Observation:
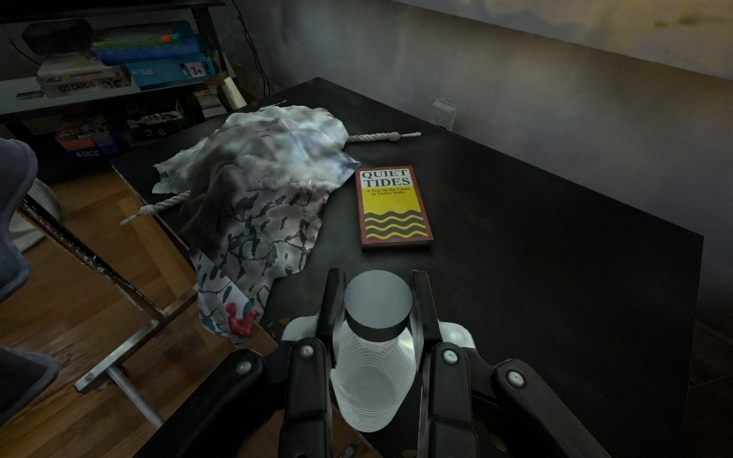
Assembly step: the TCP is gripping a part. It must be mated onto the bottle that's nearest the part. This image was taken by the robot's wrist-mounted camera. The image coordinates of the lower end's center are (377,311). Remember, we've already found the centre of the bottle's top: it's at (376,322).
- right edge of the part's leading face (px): (409,315)
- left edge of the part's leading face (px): (345,307)
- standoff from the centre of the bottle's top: 21.0 mm
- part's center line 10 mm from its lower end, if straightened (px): (378,301)
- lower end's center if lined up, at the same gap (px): (378,304)
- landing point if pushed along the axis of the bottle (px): (375,329)
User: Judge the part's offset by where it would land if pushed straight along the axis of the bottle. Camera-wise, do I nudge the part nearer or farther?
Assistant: farther
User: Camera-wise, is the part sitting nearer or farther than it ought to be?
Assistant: nearer
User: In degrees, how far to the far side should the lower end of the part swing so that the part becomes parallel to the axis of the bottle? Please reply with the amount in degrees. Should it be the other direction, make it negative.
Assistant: 6
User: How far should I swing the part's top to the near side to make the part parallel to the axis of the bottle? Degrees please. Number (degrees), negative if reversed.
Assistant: 6
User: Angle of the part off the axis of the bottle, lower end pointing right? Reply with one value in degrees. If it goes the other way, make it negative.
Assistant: 2
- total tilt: 6°
